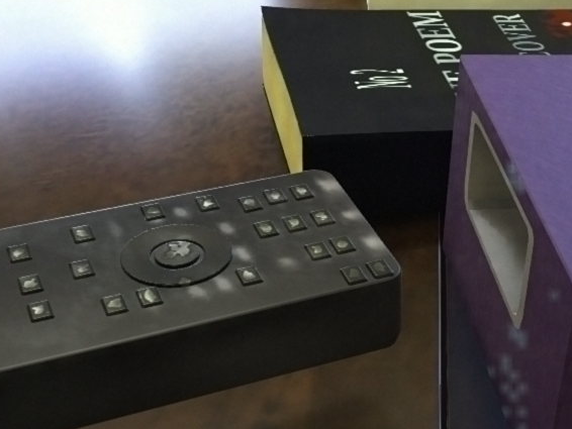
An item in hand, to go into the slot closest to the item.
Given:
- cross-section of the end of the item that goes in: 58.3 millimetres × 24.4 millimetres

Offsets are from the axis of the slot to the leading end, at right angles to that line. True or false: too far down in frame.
True
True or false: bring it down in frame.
False
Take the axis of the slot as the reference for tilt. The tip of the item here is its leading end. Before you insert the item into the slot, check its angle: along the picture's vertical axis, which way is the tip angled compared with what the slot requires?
Up
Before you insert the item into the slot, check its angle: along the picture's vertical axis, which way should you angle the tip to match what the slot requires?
Down
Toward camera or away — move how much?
9 mm away from the camera.
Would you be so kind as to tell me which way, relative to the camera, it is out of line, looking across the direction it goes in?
Toward the camera
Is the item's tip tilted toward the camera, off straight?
No.
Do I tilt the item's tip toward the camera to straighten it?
Yes.
